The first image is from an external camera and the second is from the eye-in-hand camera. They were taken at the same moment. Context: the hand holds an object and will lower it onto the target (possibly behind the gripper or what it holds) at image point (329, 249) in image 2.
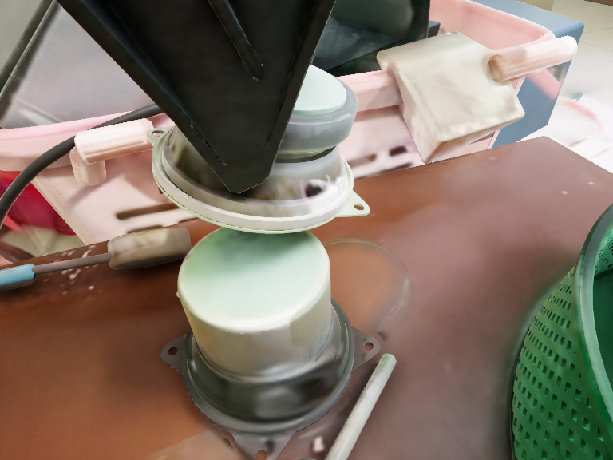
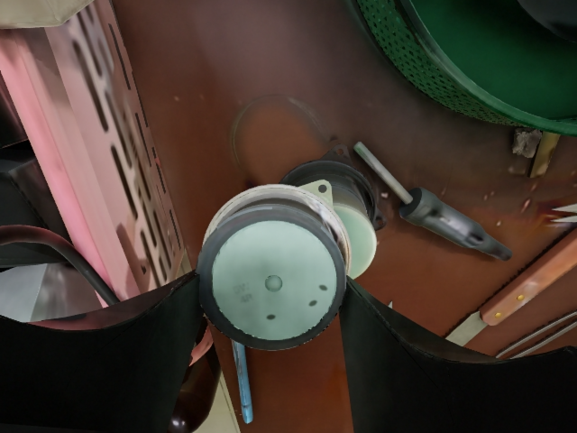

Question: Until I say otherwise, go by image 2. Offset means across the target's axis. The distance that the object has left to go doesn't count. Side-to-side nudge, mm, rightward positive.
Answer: 28.7 mm

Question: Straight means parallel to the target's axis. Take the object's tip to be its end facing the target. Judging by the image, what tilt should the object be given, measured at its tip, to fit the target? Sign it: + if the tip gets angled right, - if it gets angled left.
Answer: 2°

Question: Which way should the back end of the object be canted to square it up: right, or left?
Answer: It should be canted left.

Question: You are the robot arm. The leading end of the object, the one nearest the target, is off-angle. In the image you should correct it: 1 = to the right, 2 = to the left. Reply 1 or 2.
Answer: 1

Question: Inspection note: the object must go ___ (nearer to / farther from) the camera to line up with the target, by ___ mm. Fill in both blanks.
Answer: Farther from, 8.4 mm

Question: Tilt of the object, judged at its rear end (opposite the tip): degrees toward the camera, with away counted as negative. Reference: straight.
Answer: 14°

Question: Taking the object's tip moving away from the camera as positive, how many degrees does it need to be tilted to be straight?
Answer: -14°
